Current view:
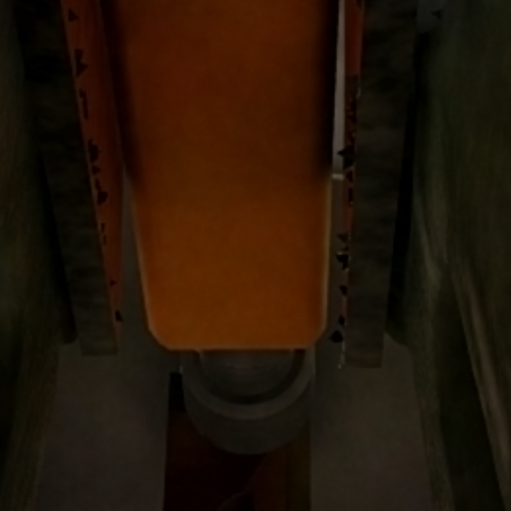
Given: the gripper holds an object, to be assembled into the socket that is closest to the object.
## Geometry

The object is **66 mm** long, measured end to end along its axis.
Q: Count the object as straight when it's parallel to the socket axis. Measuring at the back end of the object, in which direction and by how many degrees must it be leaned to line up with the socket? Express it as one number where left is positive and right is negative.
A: -15°
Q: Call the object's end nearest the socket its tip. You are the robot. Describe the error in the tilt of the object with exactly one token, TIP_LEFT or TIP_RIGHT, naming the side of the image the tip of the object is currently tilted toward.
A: TIP_RIGHT
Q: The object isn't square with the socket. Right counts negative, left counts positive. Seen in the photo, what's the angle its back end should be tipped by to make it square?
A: -15°
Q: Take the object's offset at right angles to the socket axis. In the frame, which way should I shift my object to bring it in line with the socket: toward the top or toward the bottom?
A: bottom
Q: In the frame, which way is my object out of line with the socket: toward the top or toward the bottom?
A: top
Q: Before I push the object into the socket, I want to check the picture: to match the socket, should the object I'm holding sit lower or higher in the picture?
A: lower
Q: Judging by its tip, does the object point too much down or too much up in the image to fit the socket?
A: up
